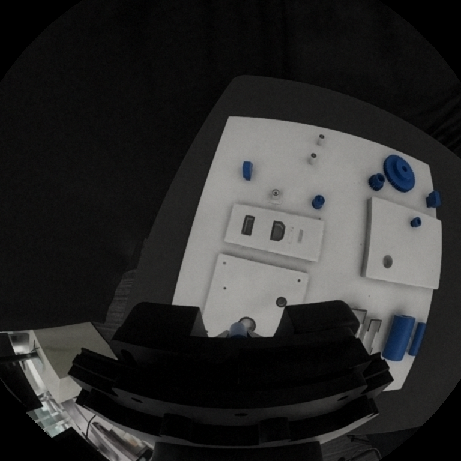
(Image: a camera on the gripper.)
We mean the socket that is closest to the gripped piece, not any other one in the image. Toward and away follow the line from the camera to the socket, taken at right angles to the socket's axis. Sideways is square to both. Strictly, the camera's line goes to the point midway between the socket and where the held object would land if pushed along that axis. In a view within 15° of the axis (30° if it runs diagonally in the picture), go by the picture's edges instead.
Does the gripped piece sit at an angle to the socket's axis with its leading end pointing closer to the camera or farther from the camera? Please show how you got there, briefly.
Leading end at (237, 329)
20 mm back along its center line: (237, 334)
If it were straight, that would be at (234, 335)
The difference has a component of 2.7 px closer to the camera
At about 1.0 px/mm, that's 2.7 / 1.0 = 2.7 mm
Its rear end leans asin(2.7 / 20) = 8° that way, so its leading end points farther from the camera
Answer: farther

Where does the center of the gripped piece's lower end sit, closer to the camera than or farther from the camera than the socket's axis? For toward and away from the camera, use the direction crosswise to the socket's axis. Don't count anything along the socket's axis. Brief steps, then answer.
Leading end at (237, 329), socket at (246, 325)
Gap along the axis ≈ 35.9 mm
Pushed straight in, it lands at (242, 321)
Its miss has a component of 2.5 px closer to the camera
Scale that way ≈ 0.79 px/mm
Offset = 2.5 / 0.79 = 3.2 mm
Answer: closer

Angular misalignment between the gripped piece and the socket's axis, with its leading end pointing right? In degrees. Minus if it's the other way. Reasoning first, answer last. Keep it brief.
Leading end at (237, 329)
20 mm back along its center line: (237, 334)
If it were straight, that would be at (234, 335)
The difference has a component of 2.8 px right
At about 1.11 px/mm, that's 2.8 / 1.11 = 2.5 mm
Its rear end leans asin(2.5 / 20) = 7° that way, so its leading end points left
Answer: -7

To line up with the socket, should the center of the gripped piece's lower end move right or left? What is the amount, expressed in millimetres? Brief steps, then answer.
Leading end at (237, 329), socket at (246, 325)
Gap along the axis ≈ 35.9 mm
Pushed straight in, it lands at (242, 321)
Its miss has a component of 5.5 px left
Scale that way ≈ 0.84 px/mm
Offset = 5.5 / 0.84 = 6.5 mm
Answer: 6.5 mm right

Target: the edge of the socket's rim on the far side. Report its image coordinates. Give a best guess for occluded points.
(243, 331)

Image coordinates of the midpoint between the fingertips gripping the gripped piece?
(237, 333)

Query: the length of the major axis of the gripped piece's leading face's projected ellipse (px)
16

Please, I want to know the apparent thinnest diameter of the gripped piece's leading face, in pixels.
15

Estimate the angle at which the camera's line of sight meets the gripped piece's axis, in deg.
13

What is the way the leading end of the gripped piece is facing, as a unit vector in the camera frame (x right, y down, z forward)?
[0.03, 0.29, 0.96]

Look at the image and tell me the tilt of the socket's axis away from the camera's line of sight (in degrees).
17
